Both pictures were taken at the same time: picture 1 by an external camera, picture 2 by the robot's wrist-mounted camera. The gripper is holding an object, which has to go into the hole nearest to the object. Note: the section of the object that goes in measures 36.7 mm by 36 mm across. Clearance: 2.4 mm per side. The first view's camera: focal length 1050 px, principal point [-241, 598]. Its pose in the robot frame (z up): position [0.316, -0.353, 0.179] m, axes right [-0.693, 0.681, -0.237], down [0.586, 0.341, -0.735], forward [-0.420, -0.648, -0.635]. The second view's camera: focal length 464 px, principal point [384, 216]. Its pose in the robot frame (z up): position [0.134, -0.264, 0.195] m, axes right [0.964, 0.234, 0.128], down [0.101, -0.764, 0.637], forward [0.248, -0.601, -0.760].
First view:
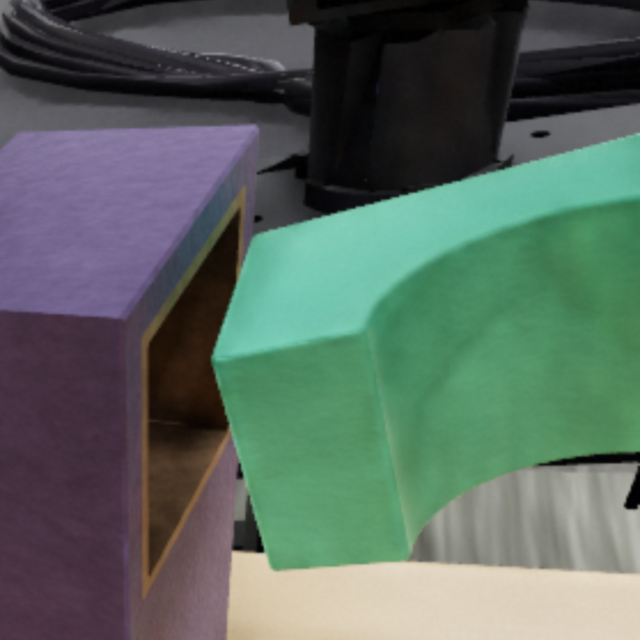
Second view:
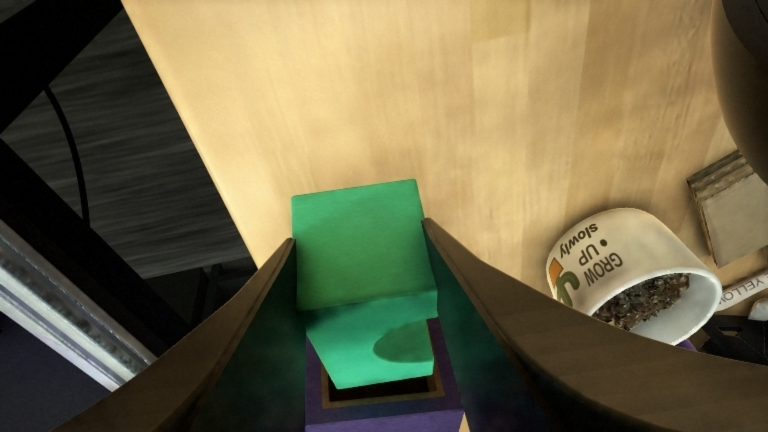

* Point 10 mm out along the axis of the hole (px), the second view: [378, 335]
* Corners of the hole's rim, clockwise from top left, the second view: [325, 314], [418, 307], [437, 391], [328, 402]
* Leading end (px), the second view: [378, 336]
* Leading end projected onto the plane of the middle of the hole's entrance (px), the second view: [378, 350]
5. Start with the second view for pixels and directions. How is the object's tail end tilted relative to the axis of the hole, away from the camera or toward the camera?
Toward
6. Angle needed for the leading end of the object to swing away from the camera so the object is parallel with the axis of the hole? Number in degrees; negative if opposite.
-16
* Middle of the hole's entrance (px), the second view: [377, 350]
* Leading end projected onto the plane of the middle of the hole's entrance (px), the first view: [193, 394]
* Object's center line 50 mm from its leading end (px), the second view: [368, 280]
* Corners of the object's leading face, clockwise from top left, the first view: [251, 234], [299, 432], [269, 573], [208, 360]
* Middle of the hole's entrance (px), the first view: [193, 394]
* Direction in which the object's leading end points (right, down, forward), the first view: [-0.78, 0.07, 0.63]
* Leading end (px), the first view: [260, 401]
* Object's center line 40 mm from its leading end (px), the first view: [607, 342]
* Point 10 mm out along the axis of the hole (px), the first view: [263, 401]
